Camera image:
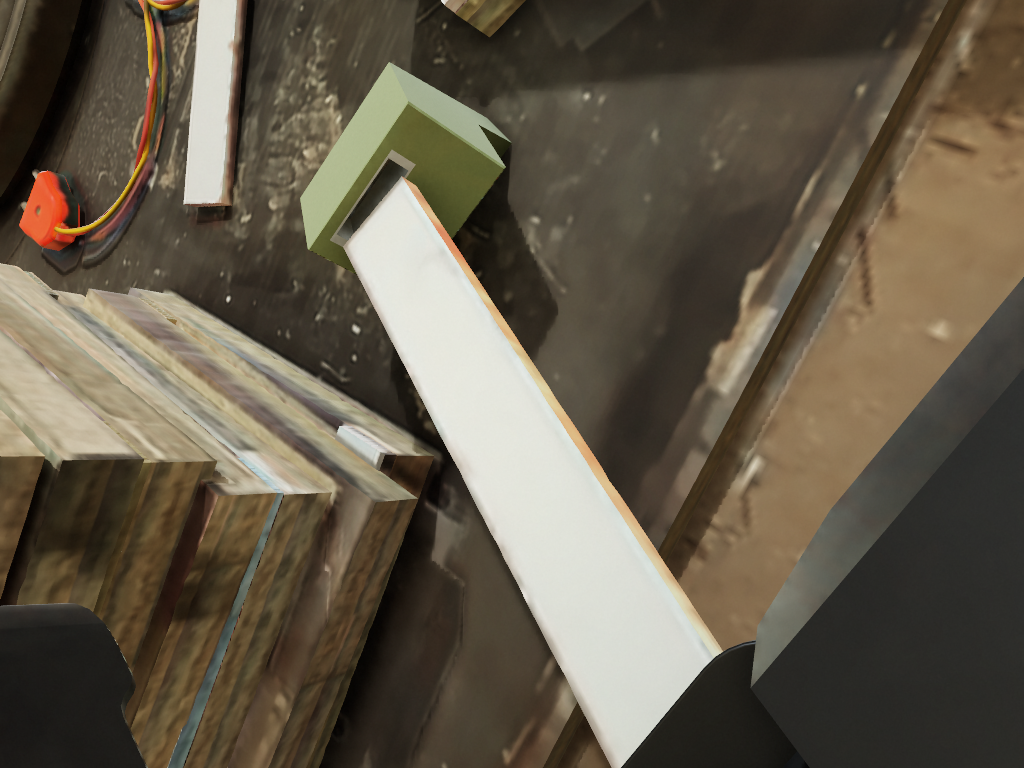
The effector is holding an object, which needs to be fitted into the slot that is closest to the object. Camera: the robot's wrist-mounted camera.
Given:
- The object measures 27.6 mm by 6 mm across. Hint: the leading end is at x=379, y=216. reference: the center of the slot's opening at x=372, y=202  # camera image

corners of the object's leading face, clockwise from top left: x=401, y=176, x=416, y=185, x=357, y=254, x=342, y=246
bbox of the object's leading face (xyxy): [342, 176, 416, 254]
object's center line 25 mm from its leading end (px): x=408, y=266
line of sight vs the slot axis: 26°
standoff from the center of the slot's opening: 9.9 mm
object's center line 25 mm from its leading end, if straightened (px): x=391, y=256
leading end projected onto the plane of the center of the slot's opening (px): x=374, y=201
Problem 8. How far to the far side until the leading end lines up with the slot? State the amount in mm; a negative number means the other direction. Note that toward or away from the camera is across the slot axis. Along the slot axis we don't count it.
0.1
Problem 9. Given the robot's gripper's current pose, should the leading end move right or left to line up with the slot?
left
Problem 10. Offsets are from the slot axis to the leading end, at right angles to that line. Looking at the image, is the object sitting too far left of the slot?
No
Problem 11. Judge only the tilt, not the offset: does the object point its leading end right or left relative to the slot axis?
left
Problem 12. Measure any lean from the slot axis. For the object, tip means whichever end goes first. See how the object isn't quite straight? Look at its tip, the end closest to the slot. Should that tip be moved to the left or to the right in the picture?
Right
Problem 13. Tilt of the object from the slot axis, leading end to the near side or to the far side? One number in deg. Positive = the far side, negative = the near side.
-11
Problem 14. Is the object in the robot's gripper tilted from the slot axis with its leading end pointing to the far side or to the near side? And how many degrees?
near side, 11°
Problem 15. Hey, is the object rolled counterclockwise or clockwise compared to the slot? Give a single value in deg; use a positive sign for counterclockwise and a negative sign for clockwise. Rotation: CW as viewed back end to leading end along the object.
-5
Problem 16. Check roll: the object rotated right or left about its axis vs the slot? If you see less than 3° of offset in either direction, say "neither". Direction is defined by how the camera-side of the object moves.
right
